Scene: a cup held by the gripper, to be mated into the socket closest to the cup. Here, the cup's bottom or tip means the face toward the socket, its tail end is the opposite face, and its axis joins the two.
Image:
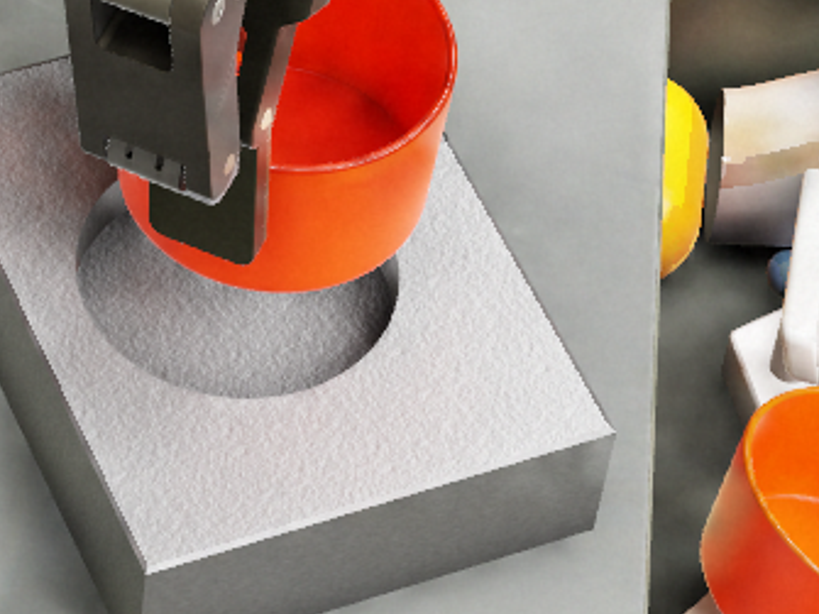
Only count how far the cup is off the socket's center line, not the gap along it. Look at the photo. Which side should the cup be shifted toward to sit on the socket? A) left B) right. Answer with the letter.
A

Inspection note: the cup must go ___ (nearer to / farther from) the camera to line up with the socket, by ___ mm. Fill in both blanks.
Nearer to, 10.7 mm

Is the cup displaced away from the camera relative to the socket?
Yes

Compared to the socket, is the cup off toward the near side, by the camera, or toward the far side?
Toward the far side, 10.7 mm.
